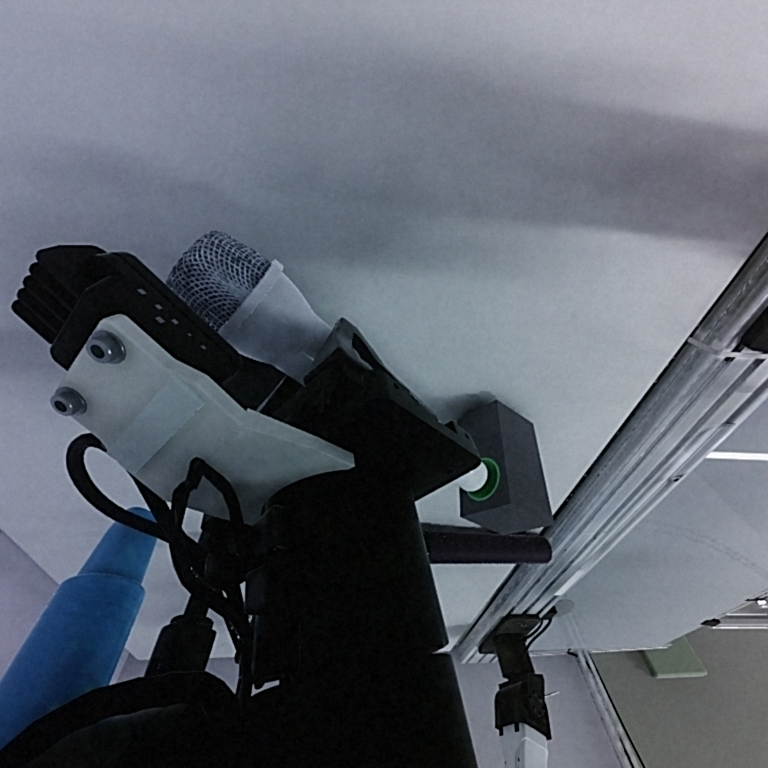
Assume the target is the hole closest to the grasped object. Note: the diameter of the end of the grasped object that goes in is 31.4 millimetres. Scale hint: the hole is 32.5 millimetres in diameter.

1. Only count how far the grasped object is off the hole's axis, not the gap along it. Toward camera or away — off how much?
9.2 mm toward the camera.
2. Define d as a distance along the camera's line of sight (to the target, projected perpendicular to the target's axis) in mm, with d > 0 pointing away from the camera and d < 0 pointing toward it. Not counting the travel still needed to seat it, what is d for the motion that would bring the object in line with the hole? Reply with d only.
9.2
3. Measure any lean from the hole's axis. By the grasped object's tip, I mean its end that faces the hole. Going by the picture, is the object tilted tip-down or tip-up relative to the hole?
tip-down
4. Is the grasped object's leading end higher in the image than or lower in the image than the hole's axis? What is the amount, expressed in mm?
Lower, 1.2 mm
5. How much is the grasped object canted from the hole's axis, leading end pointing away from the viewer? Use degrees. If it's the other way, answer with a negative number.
+6.5
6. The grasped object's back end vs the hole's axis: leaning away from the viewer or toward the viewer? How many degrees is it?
Toward, 6.5°
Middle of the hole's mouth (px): (481, 478)
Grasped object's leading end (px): (473, 476)
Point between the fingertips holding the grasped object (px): (330, 344)
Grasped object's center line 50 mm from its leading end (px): (434, 446)
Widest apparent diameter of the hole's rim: 40 px
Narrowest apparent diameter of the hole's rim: 29 px
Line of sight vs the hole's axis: 45.2°
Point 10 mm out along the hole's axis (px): (473, 474)
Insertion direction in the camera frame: [0.80, 0.45, 0.40]
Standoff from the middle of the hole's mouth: 17.4 mm
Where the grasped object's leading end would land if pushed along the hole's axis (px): (488, 483)
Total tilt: 9.9°
